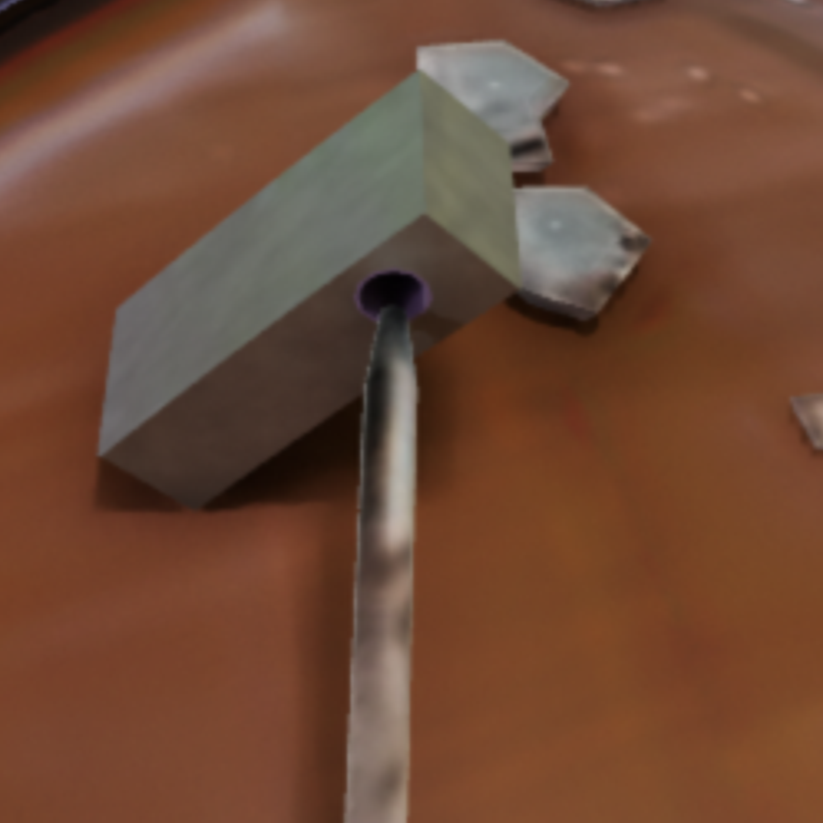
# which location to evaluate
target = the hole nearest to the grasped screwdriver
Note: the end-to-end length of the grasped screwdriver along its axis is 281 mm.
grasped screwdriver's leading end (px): (392, 313)
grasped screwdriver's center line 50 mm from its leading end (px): (391, 669)
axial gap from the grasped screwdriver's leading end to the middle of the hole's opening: 1.1 mm
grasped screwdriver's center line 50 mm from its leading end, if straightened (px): (397, 644)
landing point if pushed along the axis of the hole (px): (392, 308)
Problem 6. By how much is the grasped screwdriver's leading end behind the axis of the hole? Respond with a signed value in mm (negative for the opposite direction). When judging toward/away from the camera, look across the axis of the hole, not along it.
+1.8
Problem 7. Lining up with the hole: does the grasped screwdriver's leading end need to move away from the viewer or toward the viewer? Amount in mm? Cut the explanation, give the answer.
toward, 1.8 mm
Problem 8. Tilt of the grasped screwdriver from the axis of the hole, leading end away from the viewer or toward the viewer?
toward
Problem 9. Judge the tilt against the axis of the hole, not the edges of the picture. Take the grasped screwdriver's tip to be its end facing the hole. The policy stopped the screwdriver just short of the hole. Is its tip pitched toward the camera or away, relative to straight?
Its tip is pitched toward the camera.
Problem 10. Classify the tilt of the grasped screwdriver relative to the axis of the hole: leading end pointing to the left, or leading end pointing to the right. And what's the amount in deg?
right, 0.6°
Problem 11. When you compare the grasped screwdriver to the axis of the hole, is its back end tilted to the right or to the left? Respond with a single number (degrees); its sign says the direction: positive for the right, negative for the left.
-0.6
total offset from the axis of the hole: 1.8 mm
